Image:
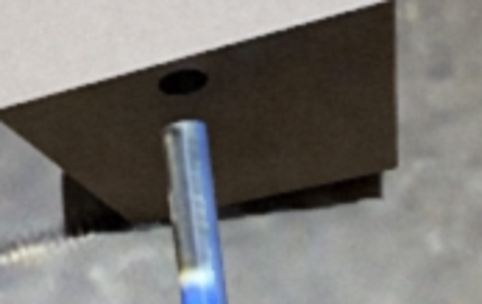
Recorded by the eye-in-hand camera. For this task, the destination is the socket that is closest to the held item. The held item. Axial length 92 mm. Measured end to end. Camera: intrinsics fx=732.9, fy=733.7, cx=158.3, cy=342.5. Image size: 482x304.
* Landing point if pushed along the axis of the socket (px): (178, 92)
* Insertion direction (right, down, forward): [-0.11, -0.98, 0.15]
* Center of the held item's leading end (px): (183, 128)
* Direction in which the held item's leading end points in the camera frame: [-0.12, -0.99, 0.00]
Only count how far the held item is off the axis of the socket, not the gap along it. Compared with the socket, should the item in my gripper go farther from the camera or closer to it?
It should go closer to the camera.
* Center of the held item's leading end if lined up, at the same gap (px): (187, 119)
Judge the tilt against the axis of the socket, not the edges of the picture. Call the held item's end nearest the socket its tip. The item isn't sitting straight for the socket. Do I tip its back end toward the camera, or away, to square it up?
Toward
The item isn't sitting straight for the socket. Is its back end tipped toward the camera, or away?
Away
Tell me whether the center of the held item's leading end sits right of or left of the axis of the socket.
Left
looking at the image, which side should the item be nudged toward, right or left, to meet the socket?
right
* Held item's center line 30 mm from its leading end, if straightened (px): (202, 287)
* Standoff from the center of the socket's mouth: 7.0 mm
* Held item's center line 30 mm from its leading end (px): (203, 291)
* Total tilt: 9°
